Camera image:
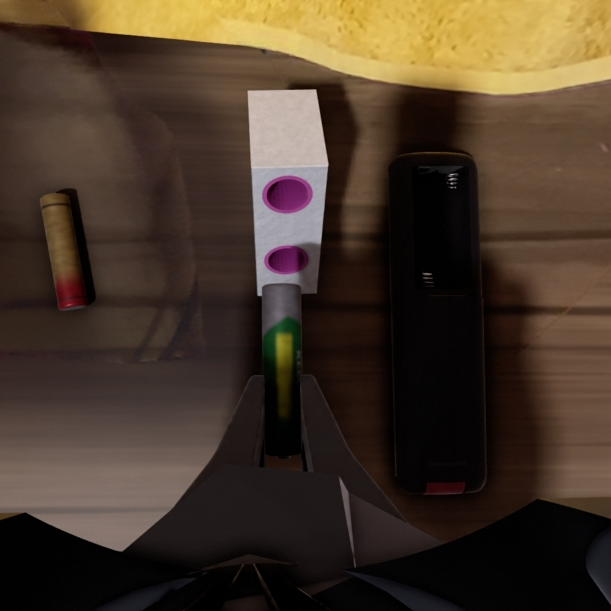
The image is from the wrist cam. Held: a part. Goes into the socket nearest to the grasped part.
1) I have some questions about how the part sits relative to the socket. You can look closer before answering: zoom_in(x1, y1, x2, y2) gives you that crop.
zoom_in(140, 110, 460, 430)
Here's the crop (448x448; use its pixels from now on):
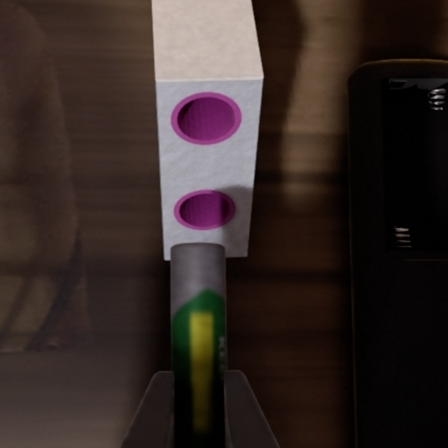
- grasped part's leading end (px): (197, 244)
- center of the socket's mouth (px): (206, 119)
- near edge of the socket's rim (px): (204, 97)
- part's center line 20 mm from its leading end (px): (198, 352)
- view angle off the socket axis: 43°
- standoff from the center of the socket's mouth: 28 mm
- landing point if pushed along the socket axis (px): (189, 138)
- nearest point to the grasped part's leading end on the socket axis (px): (216, 226)
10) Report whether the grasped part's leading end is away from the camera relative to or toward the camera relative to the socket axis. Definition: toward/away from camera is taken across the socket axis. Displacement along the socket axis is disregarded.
away
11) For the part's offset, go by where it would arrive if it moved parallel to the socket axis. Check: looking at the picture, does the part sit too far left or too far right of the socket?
Too far left
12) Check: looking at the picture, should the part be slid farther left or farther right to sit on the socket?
Farther right
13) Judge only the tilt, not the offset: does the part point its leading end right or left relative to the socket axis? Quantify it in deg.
4° right
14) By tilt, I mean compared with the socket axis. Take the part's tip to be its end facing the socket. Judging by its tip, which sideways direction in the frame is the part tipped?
Right
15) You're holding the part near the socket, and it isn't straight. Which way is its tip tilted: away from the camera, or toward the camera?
toward
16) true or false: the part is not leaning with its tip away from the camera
true
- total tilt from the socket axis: 31°
